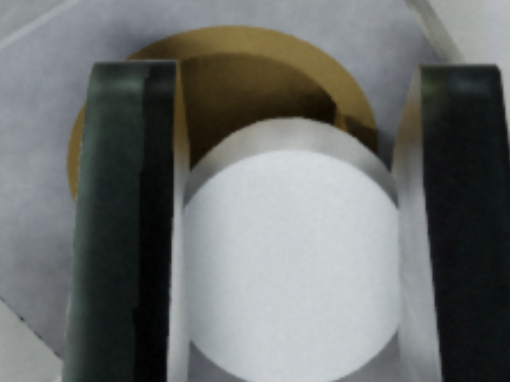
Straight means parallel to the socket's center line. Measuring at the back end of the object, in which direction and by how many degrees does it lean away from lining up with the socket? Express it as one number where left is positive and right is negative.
+4°

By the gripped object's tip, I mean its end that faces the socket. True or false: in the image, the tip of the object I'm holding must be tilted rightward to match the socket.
False

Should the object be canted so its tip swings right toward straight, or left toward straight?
Left

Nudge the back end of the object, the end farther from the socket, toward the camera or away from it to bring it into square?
Away from it

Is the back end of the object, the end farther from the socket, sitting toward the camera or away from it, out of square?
Toward the camera

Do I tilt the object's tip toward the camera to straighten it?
Yes.

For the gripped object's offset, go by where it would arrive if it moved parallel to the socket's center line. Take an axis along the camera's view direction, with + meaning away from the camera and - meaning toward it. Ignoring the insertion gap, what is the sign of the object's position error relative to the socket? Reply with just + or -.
+

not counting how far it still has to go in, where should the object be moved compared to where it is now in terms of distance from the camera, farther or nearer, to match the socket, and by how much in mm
nearer, 4 mm

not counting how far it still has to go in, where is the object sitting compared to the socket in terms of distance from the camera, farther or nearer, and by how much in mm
farther, 4 mm

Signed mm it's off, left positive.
-5 mm
